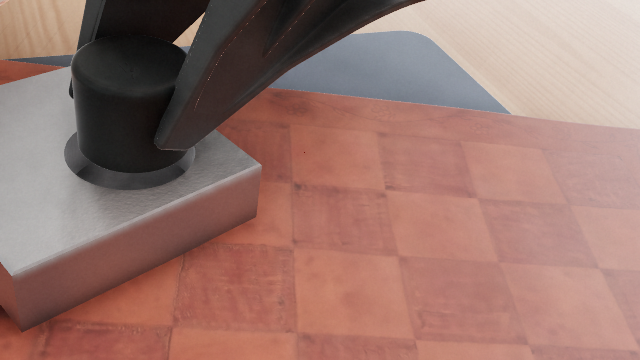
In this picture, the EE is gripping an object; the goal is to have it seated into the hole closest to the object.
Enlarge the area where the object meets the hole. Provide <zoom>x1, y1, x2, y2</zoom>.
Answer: <zoom>0, 0, 250, 250</zoom>
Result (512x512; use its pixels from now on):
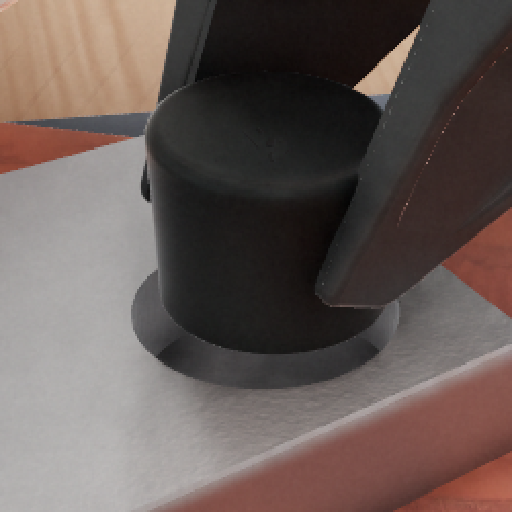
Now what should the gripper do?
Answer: It's lined up and straight, so push it straight in.
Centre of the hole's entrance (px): (268, 307)
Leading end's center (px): (277, 288)
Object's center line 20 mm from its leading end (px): (273, 152)
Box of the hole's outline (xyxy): [130, 236, 399, 389]
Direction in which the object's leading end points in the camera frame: [-0.14, 0.78, 0.61]
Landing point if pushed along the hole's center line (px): (277, 300)
